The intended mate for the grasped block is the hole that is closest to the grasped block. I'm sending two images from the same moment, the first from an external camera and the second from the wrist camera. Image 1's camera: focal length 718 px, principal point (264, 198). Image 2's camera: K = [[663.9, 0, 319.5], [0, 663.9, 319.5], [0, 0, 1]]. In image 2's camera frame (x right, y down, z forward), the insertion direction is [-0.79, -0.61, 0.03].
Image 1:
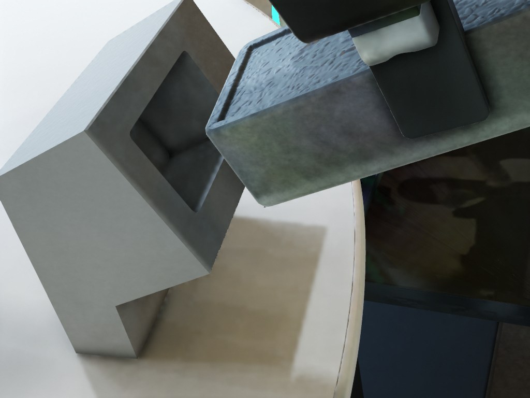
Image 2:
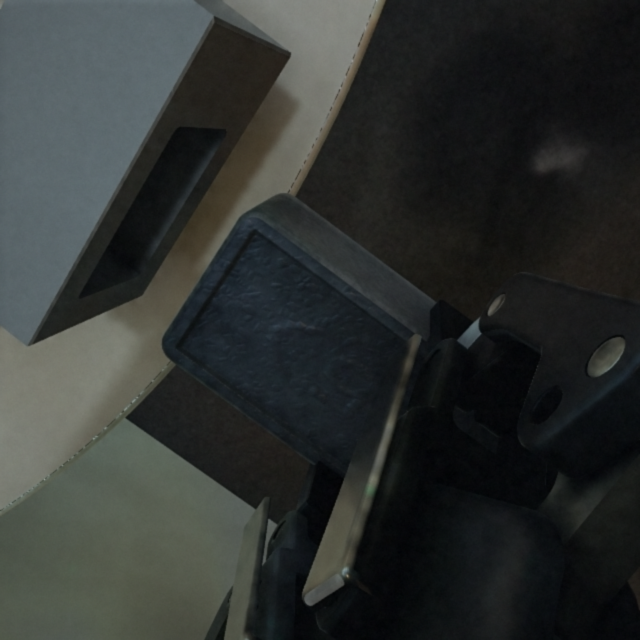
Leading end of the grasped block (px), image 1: (247, 124)
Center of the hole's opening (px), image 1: (190, 128)
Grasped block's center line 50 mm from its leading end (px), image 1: (393, 68)
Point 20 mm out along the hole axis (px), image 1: (237, 104)
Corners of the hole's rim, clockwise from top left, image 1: (184, 48), (240, 122), (197, 216), (127, 134)
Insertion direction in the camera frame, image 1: [-0.80, 0.31, 0.51]
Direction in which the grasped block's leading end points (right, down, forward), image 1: [-0.83, 0.26, 0.49]
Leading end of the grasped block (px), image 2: (218, 264)
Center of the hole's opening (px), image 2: (155, 211)
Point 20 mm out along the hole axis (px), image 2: (214, 256)
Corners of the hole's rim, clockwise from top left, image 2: (177, 126), (229, 129), (139, 275), (76, 300)
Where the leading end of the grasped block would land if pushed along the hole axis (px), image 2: (159, 219)
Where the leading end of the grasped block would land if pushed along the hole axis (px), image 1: (198, 147)

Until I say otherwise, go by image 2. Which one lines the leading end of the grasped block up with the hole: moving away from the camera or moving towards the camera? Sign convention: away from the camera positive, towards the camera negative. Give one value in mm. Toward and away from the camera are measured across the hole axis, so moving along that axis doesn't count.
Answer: -6.9

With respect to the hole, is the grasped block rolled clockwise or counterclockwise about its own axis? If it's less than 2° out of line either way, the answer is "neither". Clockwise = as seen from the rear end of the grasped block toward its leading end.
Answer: Counterclockwise

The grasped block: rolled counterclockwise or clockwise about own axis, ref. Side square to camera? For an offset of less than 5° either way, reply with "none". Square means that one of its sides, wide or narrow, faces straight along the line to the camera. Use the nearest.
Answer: Counterclockwise

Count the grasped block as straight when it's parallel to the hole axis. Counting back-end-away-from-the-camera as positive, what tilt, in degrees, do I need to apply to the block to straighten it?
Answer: -4 degrees

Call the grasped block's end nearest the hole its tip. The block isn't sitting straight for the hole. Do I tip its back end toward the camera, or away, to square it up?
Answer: Toward

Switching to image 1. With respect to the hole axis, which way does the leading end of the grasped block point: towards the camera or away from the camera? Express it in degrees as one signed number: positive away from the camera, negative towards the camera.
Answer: -1
